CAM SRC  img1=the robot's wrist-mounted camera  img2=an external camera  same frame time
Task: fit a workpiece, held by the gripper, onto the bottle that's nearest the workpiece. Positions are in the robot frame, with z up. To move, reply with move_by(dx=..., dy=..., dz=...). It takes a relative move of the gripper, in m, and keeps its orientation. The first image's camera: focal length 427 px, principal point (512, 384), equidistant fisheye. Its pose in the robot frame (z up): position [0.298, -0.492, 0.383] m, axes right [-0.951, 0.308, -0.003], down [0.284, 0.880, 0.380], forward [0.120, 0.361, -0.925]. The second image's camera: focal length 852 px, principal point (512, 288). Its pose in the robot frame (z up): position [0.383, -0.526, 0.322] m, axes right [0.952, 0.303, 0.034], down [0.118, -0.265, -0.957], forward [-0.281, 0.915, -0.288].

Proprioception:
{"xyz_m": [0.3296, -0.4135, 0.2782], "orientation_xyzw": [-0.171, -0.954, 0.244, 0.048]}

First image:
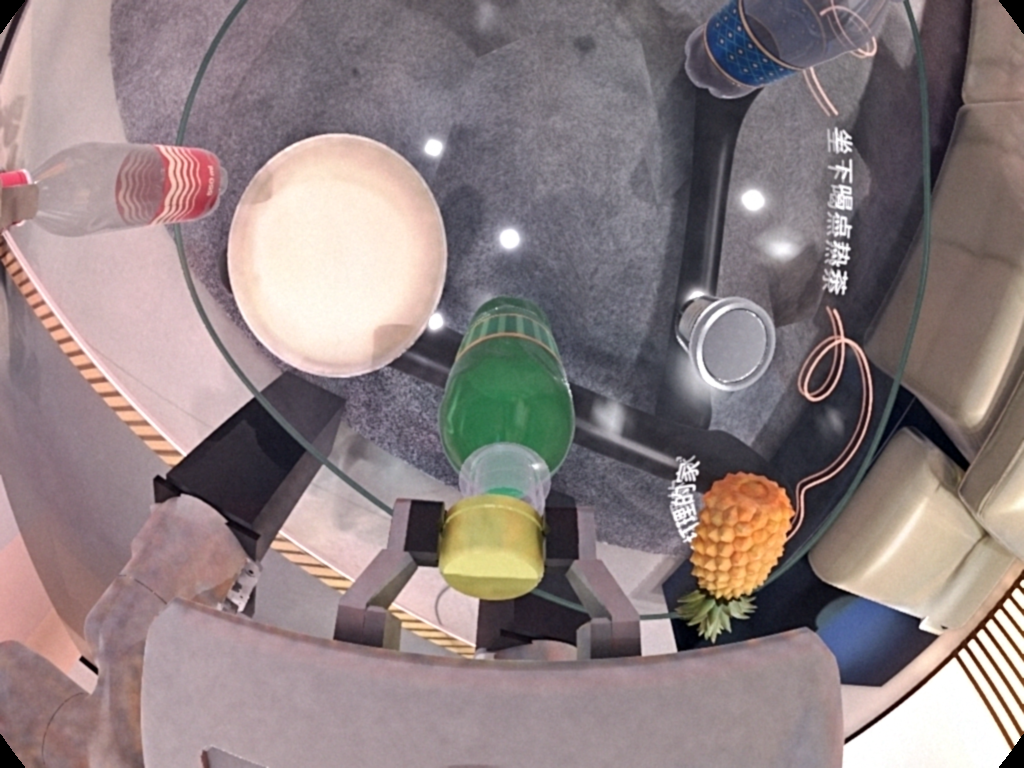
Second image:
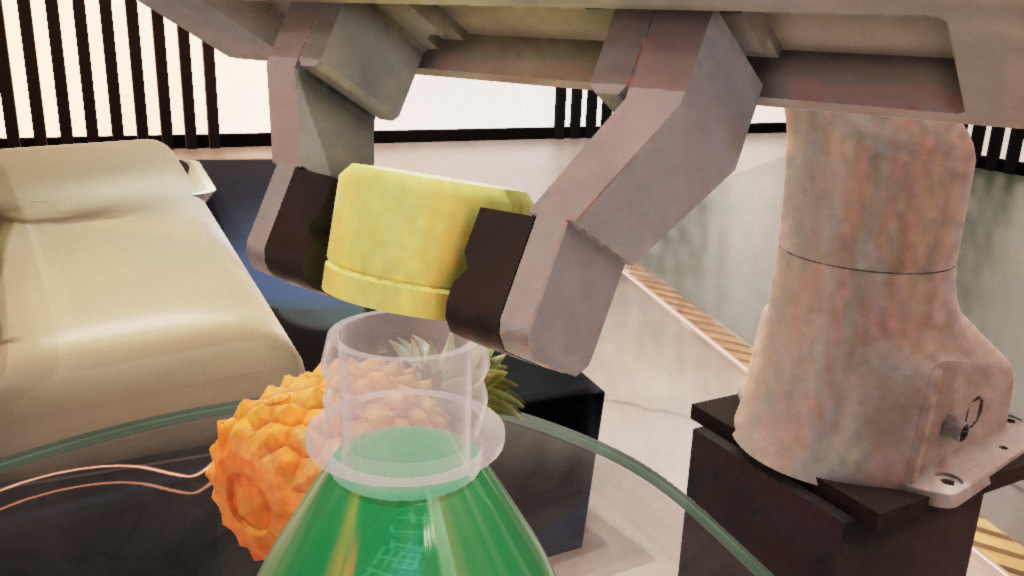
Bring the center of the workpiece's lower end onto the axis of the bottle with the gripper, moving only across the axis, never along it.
move_by(dx=-0.0030, dy=0.0008, dz=0.0000)

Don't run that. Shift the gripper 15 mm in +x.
move_by(dx=0.0150, dy=0.0000, dz=0.0000)
